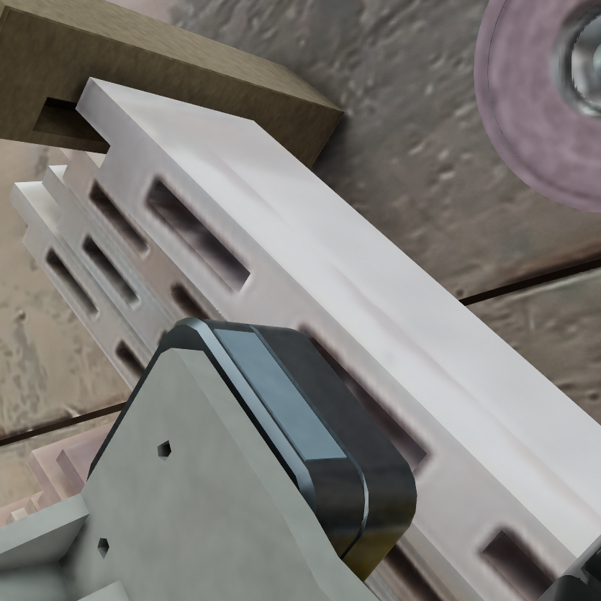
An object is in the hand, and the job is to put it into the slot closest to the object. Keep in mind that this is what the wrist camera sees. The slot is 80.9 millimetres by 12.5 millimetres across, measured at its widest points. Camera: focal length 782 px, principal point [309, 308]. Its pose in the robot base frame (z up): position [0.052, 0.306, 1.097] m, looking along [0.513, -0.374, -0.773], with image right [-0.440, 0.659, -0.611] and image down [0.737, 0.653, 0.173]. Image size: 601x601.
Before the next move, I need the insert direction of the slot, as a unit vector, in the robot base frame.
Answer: [0.02, -1.00, 0.00]
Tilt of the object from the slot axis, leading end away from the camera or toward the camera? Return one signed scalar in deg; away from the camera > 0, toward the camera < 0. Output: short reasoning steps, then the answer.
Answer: If it were straight, the object would be seen about 51° from end-on
It's seen about 48° from end-on
Its rear end leans 51 - 48 = 3° toward the camera, so its leading end points away from the camera
Final answer: 3
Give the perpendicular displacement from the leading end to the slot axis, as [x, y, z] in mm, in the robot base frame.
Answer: [12.3, 0.3, 7.4]
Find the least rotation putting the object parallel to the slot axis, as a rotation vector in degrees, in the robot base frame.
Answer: [-3, 0, -1]
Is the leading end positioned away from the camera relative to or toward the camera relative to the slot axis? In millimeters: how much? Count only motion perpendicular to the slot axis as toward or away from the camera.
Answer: 0.1 mm away
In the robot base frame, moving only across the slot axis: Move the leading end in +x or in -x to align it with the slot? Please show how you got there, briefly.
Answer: Move down in the image ≈ 14.3 mm, along [0.86, 0.02, 0.51]
Move away from the camera ≈ -0.1 mm, along [0.51, 0.01, -0.86]
x: 14.3 × 0.86 + -0.1 × 0.51 = 12.2 mm
Final answer: +x
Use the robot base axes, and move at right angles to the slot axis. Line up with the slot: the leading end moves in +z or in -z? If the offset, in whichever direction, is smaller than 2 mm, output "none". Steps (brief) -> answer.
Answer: Move down in the image ≈ 14.3 mm, along [0.86, 0.02, 0.51]
Move away from the camera ≈ -0.1 mm, along [0.51, 0.01, -0.86]
z: 14.3 × 0.51 + -0.1 × -0.86 = 7.4 mm
Final answer: +z
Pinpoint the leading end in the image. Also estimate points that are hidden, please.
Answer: [174, 115]
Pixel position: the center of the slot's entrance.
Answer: [132, 131]
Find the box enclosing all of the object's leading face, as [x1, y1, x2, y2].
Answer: [75, 76, 253, 145]
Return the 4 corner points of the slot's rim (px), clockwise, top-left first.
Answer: [47, 96], [212, 131], [197, 157], [32, 130]
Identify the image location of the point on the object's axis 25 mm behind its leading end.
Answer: [214, 153]
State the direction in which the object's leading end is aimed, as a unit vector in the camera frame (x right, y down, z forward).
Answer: [-0.64, -0.63, 0.44]
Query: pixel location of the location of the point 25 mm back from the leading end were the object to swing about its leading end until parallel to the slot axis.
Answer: [217, 154]
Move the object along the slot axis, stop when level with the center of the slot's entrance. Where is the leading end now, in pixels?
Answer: [158, 101]
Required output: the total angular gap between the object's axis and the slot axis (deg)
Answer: 3
